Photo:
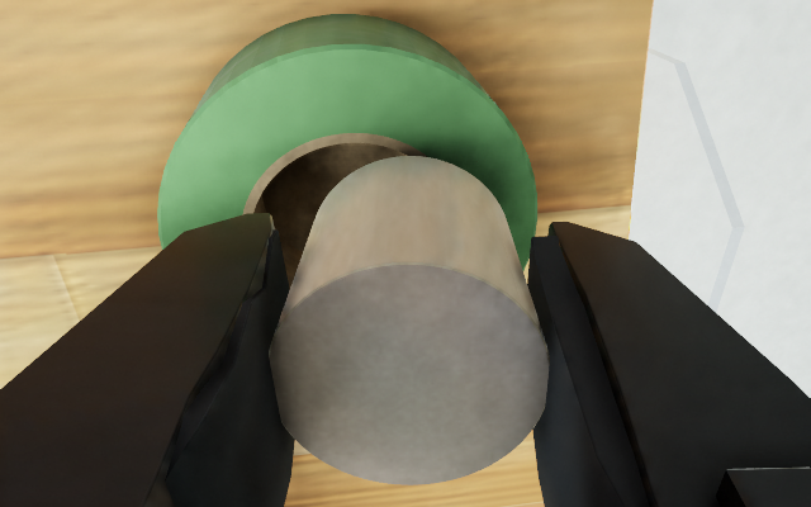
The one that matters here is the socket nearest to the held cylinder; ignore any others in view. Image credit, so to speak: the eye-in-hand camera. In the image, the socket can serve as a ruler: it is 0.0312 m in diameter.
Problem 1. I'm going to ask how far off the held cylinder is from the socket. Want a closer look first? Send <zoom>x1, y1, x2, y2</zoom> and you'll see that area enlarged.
<zoom>140, 0, 640, 500</zoom>
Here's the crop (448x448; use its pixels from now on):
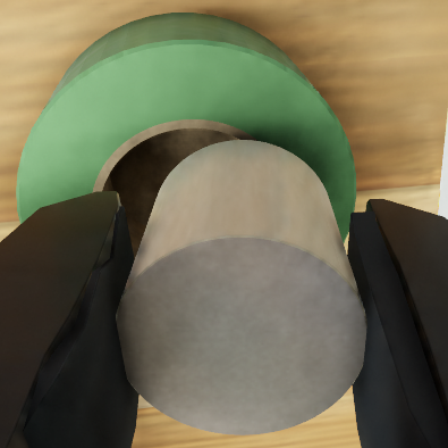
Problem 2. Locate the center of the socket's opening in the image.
[193, 215]
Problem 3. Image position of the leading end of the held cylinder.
[242, 224]
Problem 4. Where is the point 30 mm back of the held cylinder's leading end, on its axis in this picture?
[240, 346]
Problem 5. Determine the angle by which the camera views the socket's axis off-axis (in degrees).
30°
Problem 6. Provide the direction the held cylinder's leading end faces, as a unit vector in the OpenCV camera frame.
[0.01, -0.47, 0.88]
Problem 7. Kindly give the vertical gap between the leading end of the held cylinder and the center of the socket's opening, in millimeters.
4.7 mm
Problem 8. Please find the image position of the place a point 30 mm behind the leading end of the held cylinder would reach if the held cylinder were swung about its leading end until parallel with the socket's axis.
[274, 354]
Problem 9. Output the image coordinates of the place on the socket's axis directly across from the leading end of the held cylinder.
[194, 229]
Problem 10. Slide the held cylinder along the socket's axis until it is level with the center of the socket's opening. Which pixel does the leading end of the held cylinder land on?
[239, 210]
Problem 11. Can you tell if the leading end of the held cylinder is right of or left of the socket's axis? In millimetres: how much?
Right, 7.9 mm
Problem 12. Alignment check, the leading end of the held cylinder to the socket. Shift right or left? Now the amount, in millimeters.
Left, 7.9 mm
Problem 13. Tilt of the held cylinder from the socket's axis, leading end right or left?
Right
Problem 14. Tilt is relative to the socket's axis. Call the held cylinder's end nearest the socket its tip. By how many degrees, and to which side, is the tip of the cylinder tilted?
7° to the right
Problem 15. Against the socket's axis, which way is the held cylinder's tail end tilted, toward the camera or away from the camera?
Toward
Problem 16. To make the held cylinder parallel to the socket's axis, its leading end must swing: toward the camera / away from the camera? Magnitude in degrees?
Toward, 4°
